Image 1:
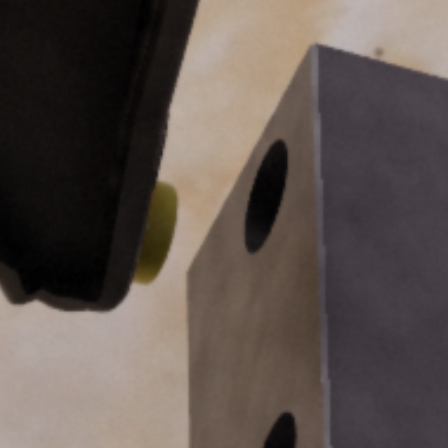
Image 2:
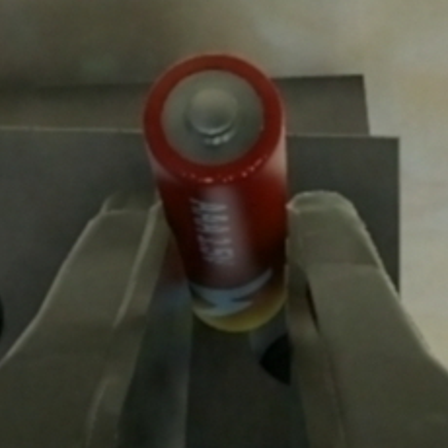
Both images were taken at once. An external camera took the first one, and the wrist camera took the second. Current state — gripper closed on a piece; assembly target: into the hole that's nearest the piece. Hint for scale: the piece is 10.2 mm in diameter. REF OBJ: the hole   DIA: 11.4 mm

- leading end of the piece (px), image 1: [164, 236]
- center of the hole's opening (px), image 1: [265, 196]
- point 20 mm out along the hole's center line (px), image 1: [71, 144]
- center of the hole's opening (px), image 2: [306, 331]
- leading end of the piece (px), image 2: [236, 280]
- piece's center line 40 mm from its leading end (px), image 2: [214, 131]
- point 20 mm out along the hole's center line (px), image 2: [305, 278]
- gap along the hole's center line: 10 mm
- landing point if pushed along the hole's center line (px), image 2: [240, 306]
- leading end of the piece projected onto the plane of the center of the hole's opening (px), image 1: [258, 261]

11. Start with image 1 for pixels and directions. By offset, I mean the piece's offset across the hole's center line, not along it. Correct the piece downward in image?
No

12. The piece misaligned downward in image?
Yes

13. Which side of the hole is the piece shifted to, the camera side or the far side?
The camera side, 3 mm.

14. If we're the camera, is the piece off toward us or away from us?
toward us

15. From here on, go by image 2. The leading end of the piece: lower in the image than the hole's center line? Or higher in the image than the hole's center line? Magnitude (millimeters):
higher, 3 mm

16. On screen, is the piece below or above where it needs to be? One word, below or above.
above

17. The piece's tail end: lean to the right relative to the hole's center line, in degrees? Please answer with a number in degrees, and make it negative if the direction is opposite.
0
